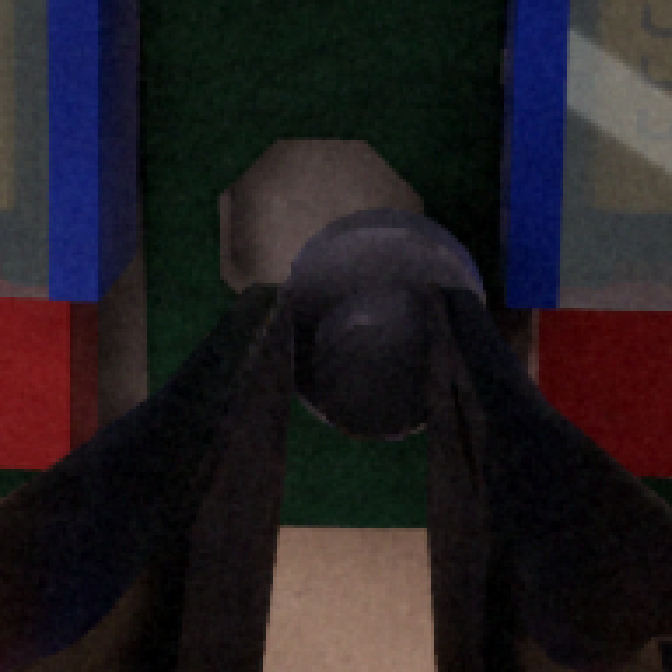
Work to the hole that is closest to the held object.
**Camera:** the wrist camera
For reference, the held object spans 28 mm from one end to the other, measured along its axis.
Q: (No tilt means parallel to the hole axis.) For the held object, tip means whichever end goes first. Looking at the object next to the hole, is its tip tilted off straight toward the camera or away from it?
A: Its tip is tilted off away from the camera.
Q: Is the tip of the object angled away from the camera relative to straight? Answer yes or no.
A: yes
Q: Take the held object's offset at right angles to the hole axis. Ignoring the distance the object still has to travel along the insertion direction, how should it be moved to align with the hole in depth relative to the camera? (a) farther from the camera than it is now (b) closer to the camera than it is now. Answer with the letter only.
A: b
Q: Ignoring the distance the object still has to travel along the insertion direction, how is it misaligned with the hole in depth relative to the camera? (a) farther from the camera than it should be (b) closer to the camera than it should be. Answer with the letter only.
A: a
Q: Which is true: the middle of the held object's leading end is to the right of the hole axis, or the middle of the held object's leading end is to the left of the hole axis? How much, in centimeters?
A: 1.04 cm right
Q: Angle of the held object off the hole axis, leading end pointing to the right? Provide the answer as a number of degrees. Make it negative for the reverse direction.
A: 0
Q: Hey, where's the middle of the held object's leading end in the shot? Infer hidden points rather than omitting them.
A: [383, 305]
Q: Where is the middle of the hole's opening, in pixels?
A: [320, 240]
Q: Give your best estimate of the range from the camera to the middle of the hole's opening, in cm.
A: 18.3 cm
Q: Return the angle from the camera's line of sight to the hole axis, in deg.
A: 17
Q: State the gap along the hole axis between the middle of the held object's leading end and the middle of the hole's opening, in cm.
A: 1.81
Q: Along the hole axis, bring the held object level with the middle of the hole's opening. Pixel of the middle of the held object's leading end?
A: [389, 262]
